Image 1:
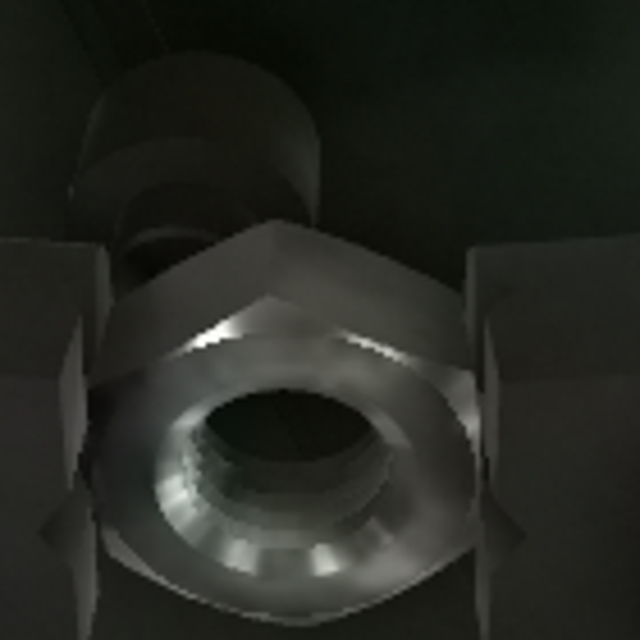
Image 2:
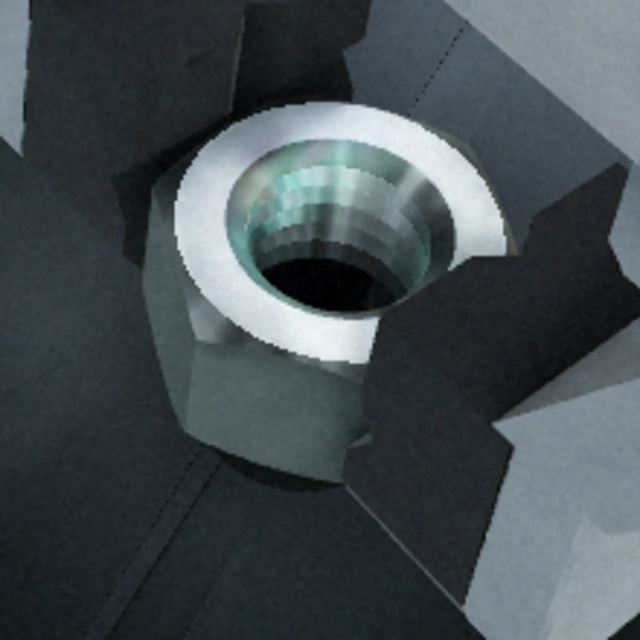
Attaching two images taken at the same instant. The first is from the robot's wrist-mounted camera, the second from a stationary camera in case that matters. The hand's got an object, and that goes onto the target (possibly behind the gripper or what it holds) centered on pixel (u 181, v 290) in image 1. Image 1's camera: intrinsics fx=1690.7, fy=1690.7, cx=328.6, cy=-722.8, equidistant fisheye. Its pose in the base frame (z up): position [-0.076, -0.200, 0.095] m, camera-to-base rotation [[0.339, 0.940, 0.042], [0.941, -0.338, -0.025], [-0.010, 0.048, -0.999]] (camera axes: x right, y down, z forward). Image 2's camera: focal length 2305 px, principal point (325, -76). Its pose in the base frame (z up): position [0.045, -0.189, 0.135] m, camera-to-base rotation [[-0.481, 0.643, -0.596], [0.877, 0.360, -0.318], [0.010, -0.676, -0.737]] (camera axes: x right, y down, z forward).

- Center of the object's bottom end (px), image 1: (290, 379)
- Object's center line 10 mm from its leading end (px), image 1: (286, 480)
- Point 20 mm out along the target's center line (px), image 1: (143, 539)
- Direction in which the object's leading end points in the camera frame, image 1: [0.00, 0.09, 1.00]
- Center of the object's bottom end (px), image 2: (318, 339)
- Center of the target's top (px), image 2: (305, 261)
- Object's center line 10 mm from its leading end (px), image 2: (340, 228)
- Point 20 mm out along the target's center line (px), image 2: (306, 51)
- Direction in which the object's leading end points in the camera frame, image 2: [-0.12, 0.73, 0.67]
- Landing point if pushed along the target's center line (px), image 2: (318, 363)
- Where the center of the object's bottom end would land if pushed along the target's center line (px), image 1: (291, 350)
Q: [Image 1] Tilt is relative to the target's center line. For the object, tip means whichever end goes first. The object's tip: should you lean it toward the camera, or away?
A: toward
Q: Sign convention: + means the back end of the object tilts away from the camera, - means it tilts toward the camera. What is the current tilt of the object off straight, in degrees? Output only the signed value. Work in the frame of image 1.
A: -8
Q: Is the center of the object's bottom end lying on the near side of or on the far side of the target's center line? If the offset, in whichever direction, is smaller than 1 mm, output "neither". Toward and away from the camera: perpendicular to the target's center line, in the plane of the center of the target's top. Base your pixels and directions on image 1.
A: Far side
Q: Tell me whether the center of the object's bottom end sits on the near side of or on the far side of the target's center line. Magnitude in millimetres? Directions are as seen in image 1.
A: 4 mm to the far side
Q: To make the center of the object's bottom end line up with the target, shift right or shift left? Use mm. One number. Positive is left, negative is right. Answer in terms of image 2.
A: 1
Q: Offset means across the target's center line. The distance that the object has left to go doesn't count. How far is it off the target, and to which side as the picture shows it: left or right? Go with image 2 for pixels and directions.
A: 1 mm to the right
